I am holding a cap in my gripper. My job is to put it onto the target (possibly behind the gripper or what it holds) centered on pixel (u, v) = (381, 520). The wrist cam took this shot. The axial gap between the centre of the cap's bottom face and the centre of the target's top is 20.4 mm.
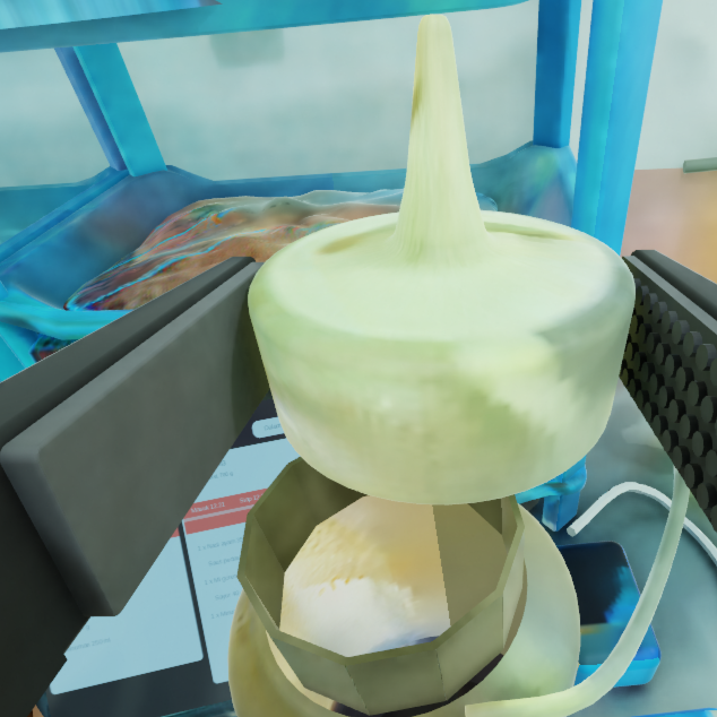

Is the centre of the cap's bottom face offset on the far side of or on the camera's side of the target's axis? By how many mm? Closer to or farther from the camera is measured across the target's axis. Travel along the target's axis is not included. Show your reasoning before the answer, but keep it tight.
Lower end at [444, 387], target at [381, 520]
Gap along the axis ≈ 20.4 mm
Pushed straight on, it lands at [451, 456]
Its miss has a component of 49.9 px away from the camera
Scale that way ≈ 3.55 px/mm
Offset = 49.9 / 3.55 = 14.1 mm
=> far side, 14.1 mm

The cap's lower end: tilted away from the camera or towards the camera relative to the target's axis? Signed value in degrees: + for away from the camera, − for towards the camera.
-4

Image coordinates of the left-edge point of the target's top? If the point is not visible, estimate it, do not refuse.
[237, 547]

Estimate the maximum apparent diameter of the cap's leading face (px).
330 px

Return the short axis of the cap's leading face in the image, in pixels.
195 px

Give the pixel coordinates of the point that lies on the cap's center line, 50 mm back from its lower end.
[436, 97]

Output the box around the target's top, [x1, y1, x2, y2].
[240, 423, 523, 665]

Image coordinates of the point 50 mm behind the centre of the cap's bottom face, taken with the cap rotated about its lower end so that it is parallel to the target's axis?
[415, 103]

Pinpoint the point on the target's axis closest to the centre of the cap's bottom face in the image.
[362, 451]

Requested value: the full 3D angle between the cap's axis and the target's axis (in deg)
5°
